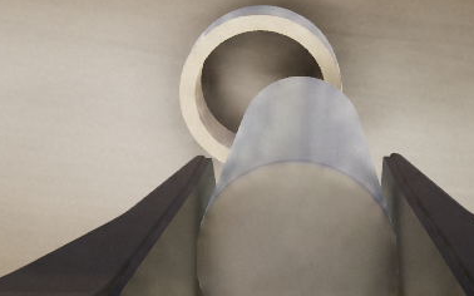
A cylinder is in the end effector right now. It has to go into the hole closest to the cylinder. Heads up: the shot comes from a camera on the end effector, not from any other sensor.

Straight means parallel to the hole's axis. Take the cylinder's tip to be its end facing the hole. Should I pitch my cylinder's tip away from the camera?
No.
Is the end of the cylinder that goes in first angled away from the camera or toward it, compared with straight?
away
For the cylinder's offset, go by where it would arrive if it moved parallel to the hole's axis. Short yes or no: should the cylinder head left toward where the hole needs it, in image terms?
Yes
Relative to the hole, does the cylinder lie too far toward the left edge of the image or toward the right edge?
It lies too far toward the right edge.
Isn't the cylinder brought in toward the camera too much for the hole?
No
